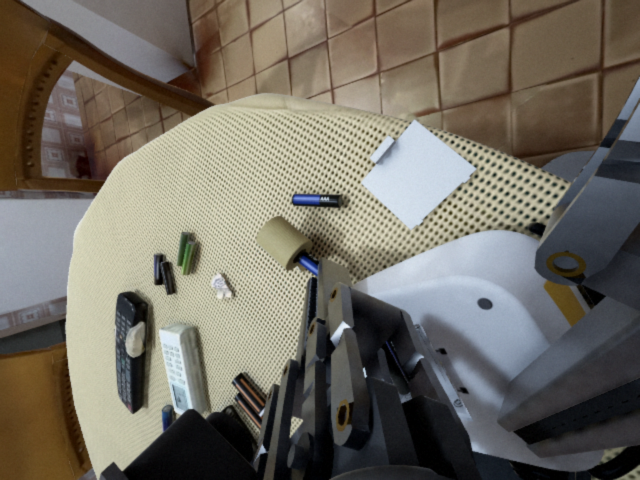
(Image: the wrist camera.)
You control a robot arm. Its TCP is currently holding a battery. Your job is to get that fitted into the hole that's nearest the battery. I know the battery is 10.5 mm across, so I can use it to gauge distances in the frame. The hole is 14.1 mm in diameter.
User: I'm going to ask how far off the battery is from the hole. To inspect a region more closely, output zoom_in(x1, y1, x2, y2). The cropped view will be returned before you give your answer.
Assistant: zoom_in(260, 210, 360, 310)
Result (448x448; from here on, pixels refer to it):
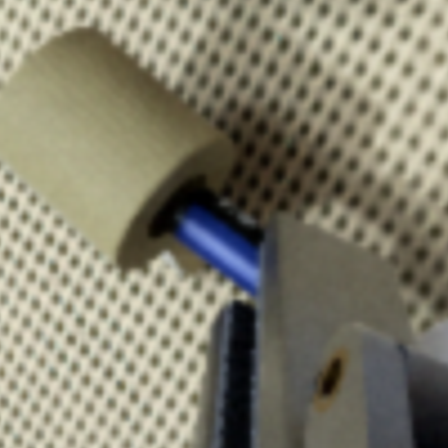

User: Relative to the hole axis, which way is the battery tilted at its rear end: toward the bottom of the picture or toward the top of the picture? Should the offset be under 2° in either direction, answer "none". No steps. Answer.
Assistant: up

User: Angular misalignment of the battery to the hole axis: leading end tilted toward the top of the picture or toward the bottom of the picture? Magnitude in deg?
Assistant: 4° down

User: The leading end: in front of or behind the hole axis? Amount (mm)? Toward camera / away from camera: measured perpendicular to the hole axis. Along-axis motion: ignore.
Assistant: Hard to tell from this view: somewhere between 7 mm in front and 4 mm behind. I'd look again from closer, or from another side.
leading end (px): (187, 209)
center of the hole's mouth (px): (177, 206)
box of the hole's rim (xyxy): [148, 173, 206, 239]
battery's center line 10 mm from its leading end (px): (232, 242)
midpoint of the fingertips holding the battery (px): (301, 305)
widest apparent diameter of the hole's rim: 84 px
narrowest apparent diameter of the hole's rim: 26 px
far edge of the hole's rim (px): (187, 214)
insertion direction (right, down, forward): [-0.74, -0.61, 0.29]
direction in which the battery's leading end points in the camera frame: [-0.78, -0.54, 0.32]
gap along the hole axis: 2 mm
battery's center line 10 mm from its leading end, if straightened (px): (230, 246)
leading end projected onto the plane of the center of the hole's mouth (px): (180, 203)
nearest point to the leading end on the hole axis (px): (184, 212)
